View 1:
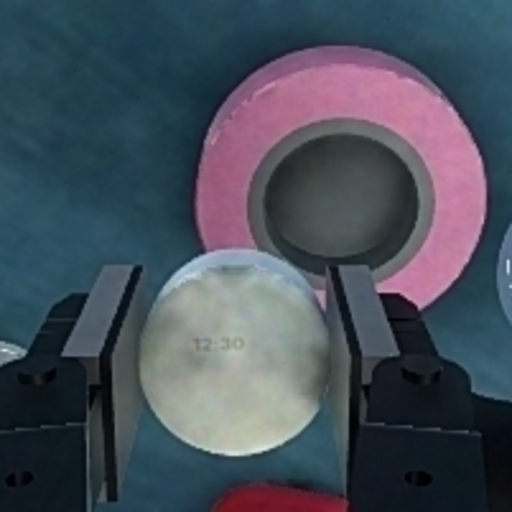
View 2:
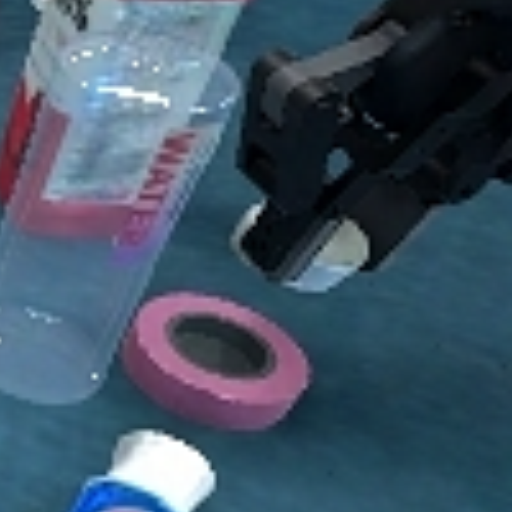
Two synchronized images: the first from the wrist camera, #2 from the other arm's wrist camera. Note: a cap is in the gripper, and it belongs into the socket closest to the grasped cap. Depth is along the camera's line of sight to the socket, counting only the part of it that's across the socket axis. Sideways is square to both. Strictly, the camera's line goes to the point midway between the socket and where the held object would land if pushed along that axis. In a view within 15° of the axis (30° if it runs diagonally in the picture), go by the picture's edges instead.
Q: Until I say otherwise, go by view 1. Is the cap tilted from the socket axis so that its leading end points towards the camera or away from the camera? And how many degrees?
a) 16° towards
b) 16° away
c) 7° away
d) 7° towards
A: b

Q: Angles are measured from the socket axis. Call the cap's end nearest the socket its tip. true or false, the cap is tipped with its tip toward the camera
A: false

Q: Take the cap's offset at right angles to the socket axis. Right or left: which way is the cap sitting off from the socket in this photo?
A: left

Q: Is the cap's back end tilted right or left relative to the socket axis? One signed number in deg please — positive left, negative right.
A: -1

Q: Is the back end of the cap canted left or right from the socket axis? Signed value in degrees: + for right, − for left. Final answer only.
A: 1

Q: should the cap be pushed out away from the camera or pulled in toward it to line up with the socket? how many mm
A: pulled in toward the camera, 7 mm

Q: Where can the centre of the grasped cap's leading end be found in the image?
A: (237, 335)

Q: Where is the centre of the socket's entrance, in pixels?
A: (340, 207)

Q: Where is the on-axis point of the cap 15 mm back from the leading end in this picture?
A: (235, 358)

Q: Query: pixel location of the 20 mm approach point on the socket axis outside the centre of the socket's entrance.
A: (349, 248)

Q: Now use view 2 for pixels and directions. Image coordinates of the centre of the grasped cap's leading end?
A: (293, 258)

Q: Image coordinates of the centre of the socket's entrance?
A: (219, 344)

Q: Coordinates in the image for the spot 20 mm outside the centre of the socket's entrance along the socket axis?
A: (240, 310)

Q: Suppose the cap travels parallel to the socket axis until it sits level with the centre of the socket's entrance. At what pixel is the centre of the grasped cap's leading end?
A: (251, 323)

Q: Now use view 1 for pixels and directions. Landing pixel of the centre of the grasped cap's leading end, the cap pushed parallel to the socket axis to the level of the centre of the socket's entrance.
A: (241, 246)

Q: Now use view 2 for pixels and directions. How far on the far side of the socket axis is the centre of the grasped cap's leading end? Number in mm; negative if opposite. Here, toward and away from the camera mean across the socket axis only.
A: 22

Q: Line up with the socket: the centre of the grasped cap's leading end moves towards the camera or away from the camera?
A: Towards
